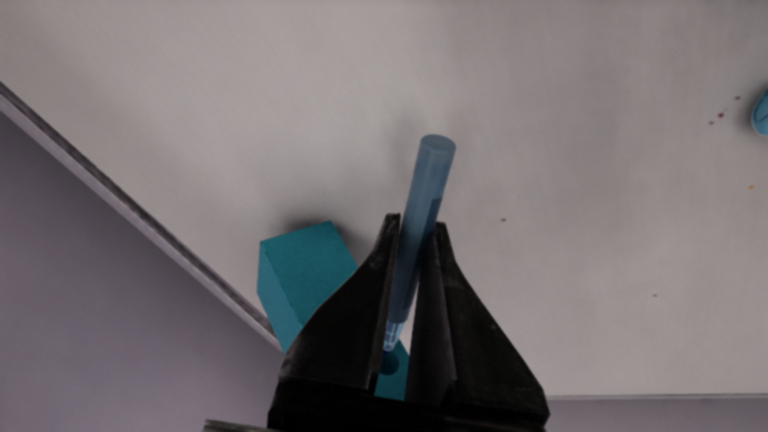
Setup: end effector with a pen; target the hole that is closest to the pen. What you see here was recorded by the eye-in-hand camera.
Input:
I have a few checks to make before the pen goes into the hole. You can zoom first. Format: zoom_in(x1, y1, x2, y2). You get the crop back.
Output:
zoom_in(340, 300, 450, 410)
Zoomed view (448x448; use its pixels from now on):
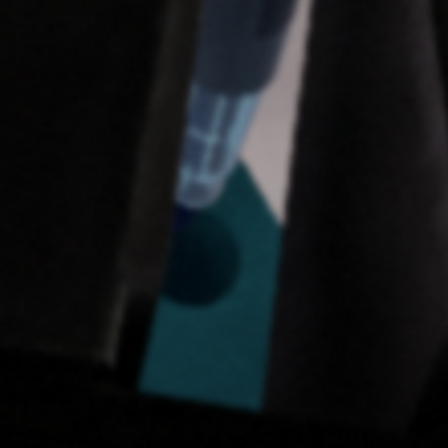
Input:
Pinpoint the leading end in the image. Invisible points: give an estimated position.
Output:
[183, 221]
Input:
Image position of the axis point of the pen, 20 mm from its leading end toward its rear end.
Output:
[213, 100]
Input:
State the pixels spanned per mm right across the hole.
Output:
8.7
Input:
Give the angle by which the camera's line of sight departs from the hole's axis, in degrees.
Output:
25
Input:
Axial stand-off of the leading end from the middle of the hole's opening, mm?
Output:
7.3 mm
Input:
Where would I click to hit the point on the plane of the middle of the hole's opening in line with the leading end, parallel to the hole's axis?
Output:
[167, 246]
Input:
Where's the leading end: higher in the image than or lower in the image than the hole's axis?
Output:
higher
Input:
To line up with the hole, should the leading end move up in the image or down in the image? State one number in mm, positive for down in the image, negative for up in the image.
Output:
0.9
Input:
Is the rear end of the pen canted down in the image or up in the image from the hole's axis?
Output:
up
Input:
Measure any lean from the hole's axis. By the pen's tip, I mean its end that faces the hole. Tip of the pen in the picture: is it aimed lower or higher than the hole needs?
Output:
lower
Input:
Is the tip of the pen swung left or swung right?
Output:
It's swung right.
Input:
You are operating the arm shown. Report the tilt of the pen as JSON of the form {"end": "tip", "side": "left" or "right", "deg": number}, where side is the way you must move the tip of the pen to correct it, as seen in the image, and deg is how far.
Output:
{"end": "tip", "side": "left", "deg": 4}
